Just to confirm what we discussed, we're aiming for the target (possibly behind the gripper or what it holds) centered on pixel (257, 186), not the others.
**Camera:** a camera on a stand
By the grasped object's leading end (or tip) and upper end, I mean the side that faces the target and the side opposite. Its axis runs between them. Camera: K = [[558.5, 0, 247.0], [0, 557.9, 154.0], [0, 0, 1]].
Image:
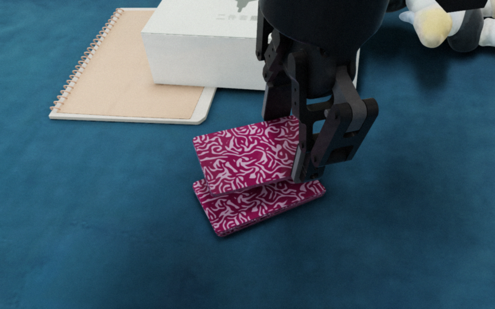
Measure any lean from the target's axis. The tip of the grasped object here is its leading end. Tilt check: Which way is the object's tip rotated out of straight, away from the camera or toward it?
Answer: The tip is rotated 8° away from the camera.

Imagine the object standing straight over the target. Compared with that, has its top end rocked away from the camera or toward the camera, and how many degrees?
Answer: Toward the camera, 8 degrees.

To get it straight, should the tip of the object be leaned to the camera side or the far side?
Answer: Lean it 8° to the camera side.

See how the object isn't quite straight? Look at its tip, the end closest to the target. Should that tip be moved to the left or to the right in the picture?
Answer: Right

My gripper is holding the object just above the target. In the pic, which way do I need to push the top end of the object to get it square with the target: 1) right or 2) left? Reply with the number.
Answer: 2

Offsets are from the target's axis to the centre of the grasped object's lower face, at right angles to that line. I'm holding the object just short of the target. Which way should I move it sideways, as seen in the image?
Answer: Left.

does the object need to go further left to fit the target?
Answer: yes

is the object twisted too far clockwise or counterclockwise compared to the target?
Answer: clockwise

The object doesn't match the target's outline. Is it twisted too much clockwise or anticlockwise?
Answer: clockwise

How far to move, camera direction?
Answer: 14.9 mm toward the camera.

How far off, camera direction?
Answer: 14.9 mm too far from the camera.

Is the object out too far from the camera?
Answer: Yes
